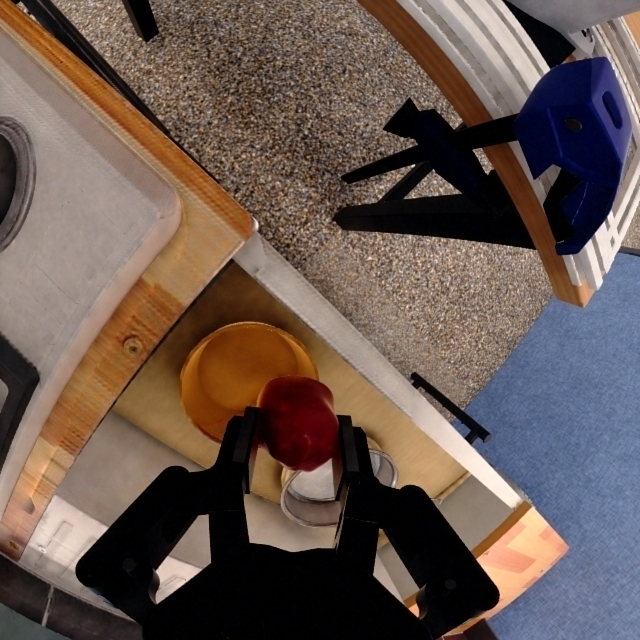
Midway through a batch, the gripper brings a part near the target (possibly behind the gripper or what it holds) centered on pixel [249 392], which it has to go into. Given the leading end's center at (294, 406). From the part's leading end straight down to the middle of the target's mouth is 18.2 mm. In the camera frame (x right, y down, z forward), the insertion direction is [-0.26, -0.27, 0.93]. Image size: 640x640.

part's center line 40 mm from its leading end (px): (304, 457)
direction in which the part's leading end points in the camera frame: [-0.17, -0.33, 0.93]
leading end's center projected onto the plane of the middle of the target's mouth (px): (288, 391)
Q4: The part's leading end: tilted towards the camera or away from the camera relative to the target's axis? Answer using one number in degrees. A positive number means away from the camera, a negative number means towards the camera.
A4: -2
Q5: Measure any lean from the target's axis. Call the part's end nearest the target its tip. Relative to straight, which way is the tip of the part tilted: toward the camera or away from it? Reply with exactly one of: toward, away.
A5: toward
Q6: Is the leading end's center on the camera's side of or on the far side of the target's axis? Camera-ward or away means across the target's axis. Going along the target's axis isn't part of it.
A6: far side
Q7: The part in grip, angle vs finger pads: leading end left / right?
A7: left
